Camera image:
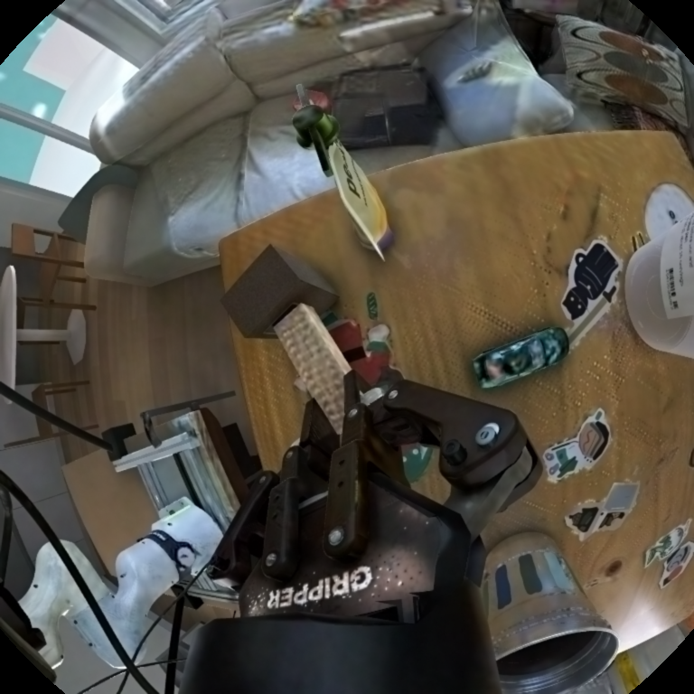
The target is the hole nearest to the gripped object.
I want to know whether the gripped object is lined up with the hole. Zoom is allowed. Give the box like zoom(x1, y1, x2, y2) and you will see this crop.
zoom(160, 220, 360, 420)
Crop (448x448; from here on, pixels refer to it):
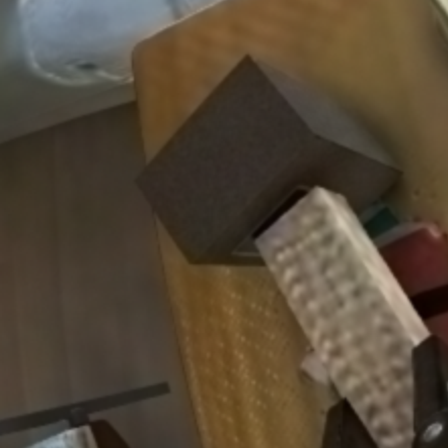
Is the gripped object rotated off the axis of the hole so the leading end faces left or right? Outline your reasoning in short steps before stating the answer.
Leading end at (298,217)
50 mm back along its center line: (391,371)
If it were straight, that would be at (411,360)
The difference has a component of 22.3 px left
At about 3.91 px/mm, that's 22.3 / 3.91 = 5.7 mm
Its back end leans asin(5.7 / 50) = 7° that way, so its leading end points right
Final answer: right
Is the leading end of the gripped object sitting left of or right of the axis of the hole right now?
right
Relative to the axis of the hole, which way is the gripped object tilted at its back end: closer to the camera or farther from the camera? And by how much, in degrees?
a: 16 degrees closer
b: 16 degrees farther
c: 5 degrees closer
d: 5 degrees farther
c
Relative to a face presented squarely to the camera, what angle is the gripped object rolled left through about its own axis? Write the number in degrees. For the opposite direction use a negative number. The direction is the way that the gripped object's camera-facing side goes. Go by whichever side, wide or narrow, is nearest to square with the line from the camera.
23
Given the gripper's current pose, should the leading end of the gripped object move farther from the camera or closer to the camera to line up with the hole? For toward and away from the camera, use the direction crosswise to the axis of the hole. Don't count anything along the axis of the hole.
farther
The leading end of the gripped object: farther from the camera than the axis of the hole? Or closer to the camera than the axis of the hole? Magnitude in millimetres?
closer, 12.2 mm
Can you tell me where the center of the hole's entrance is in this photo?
(279,222)
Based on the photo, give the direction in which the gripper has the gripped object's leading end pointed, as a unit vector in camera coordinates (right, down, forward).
[-0.52, -0.81, 0.27]
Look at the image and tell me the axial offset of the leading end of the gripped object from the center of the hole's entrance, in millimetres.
7.1 mm
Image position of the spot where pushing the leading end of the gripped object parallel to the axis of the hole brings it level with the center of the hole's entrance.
(283,198)
